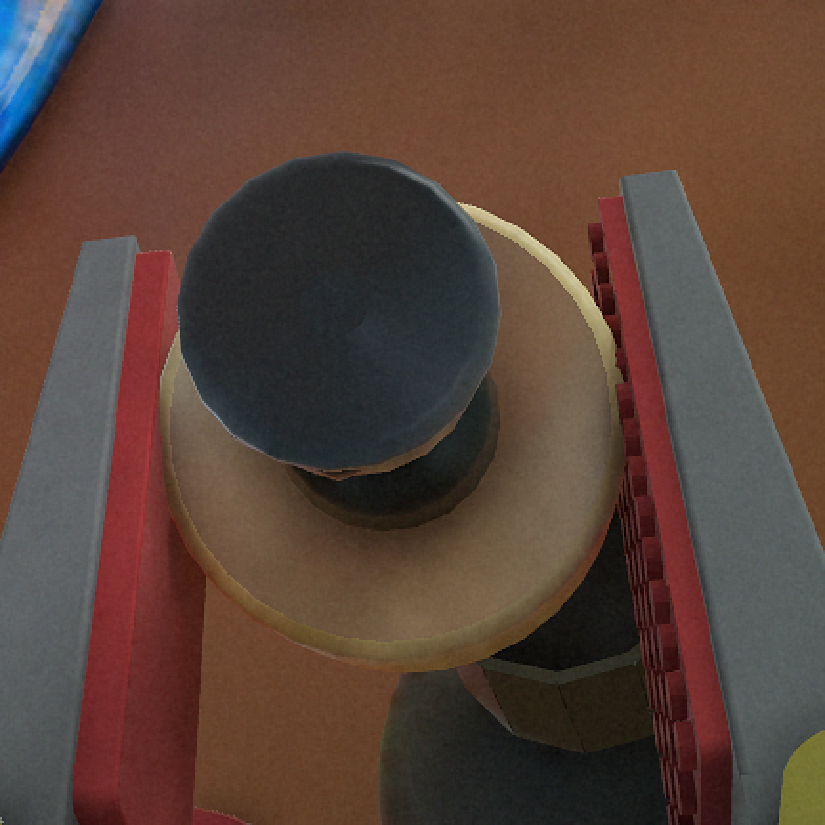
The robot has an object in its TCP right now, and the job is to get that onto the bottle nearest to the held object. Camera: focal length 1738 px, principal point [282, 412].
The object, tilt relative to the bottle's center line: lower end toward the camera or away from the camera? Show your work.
Lower end at [407, 463]
50 mm back along its center line: [348, 335]
If it were straight, that would be at [227, 79]
The difference has a component of 232.8 px toward the camera
At about 11.15 px/mm, that's 232.8 / 11.15 = 20.9 mm
Its back end leans asin(20.9 / 50) = 25° that way, so its lower end points away from the camera
So: Away

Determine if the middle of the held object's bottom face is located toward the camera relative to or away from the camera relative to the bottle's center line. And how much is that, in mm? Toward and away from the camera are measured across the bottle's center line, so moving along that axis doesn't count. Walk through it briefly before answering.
Lower end at [407, 463], bottle at [559, 548]
Gap along the axis ≈ 35.5 mm
Pushed straight on, it lands at [488, 637]
Its miss has a component of 56.4 px toward the camera
Scale that way ≈ 8.23 px/mm
Offset = 56.4 / 8.23 = 6.9 mm
So: Toward, 6.9 mm

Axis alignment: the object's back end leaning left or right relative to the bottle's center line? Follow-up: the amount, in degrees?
Right, 2°

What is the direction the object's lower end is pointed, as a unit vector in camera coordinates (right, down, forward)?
[0.14, 0.19, 0.97]

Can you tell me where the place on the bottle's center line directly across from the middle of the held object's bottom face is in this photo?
[492, 362]
